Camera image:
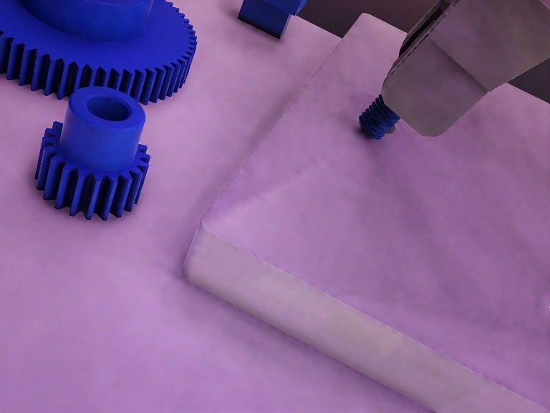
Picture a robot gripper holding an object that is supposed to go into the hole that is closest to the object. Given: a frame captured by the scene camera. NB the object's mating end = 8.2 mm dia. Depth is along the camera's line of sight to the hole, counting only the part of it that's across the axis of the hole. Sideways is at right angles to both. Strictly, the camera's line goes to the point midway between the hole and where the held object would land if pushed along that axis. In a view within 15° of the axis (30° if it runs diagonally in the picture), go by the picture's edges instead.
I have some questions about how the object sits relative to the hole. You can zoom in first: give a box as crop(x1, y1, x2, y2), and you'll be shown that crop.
crop(320, 80, 420, 180)
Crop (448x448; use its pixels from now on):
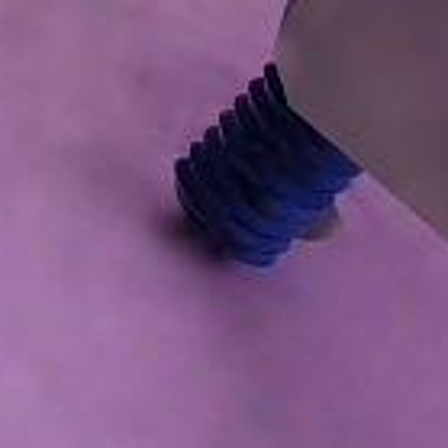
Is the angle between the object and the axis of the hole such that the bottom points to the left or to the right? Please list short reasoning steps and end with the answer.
Bottom at (221, 215)
10 mm back along its center line: (338, 96)
If it were straight, that would be at (297, 72)
The difference has a component of 47.9 px to the right
At about 17.87 px/mm, that's 47.9 / 17.87 = 2.7 mm
Its tail end leans asin(2.7 / 10) = 16° that way, so its bottom points to the left
Answer: left
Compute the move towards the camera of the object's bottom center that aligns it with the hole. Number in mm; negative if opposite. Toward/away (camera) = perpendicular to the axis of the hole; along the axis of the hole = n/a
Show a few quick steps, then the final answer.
Bottom at (221, 215), hole at (271, 192)
Gap along the axis ≈ 1.3 mm
Pushed straight in, it lands at (212, 234)
Its miss has a component of 64.3 px nearer to the camera
Scale that way ≈ 7.55 px/mm
Offset = 64.3 / 7.55 = 8.5 mm
Answer: -8.5
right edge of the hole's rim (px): (338, 227)
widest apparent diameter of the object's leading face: 143 px
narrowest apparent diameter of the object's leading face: 55 px
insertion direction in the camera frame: [-0.34, 0.74, 0.58]
